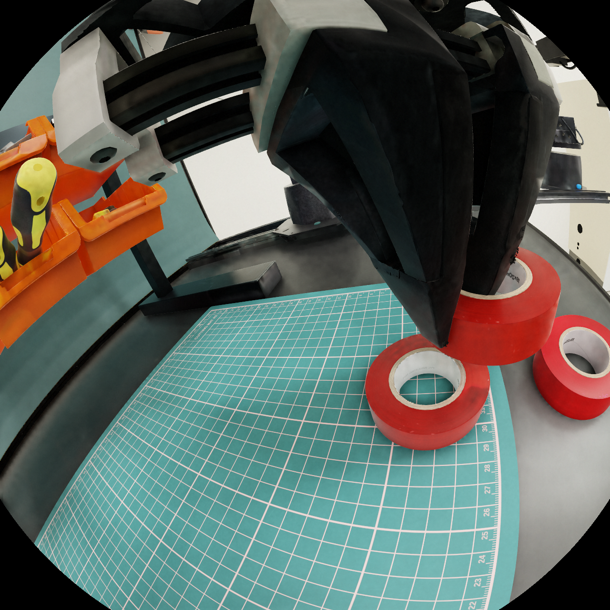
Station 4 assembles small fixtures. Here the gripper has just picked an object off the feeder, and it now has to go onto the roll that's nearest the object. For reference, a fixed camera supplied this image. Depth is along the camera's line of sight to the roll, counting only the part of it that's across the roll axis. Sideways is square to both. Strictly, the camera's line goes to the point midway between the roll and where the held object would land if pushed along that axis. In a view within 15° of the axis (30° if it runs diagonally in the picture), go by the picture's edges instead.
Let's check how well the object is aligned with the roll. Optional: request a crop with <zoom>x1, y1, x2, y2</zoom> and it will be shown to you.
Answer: <zoom>240, 210, 590, 560</zoom>
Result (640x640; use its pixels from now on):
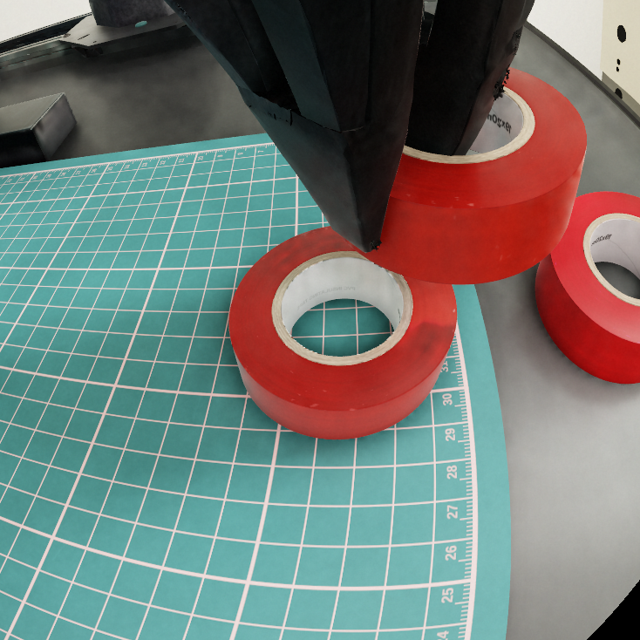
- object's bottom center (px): [447, 186]
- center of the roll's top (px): [343, 301]
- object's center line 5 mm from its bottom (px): [448, 168]
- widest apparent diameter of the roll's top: 230 px
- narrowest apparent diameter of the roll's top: 185 px
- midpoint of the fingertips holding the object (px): [384, 203]
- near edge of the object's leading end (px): [454, 290]
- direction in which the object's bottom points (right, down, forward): [0.35, 0.81, 0.47]
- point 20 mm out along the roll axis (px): [342, 244]
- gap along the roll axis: 27.1 mm
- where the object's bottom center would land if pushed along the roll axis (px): [436, 270]
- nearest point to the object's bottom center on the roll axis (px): [341, 220]

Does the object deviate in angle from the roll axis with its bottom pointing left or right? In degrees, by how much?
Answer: right, 1°

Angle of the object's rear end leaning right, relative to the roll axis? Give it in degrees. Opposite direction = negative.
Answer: -1

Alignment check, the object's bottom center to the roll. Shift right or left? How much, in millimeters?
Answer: left, 24.3 mm

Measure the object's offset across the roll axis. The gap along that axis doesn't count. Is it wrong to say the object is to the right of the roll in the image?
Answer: No
